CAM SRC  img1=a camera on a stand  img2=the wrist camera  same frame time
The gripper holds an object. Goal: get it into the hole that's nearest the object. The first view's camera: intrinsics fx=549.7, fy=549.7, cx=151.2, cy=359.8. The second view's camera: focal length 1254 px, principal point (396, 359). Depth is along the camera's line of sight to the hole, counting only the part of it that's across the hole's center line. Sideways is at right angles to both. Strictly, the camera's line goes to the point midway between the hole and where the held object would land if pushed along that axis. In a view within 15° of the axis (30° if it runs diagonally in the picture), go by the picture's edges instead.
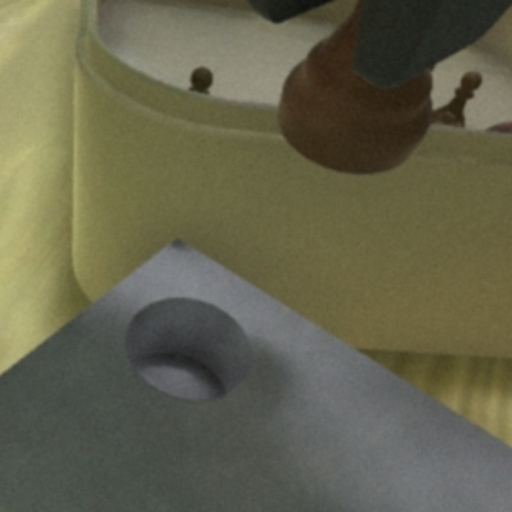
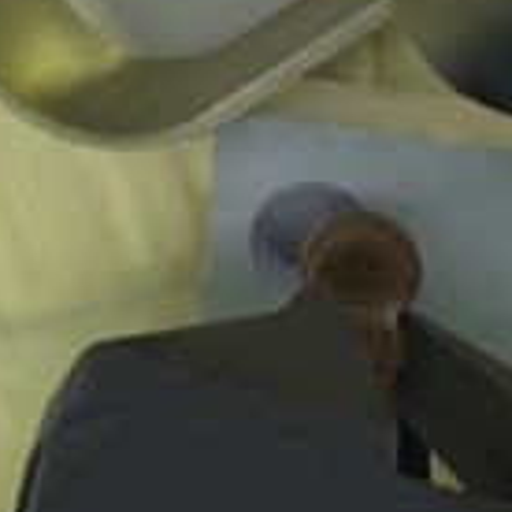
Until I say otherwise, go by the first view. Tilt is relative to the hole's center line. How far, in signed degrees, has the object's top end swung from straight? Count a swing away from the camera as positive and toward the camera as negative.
-8°
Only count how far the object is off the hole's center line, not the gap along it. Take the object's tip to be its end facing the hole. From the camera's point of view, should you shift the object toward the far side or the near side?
The near side
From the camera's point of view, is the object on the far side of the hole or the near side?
The far side
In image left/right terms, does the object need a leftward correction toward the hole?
Yes
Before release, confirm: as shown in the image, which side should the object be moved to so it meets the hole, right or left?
Left
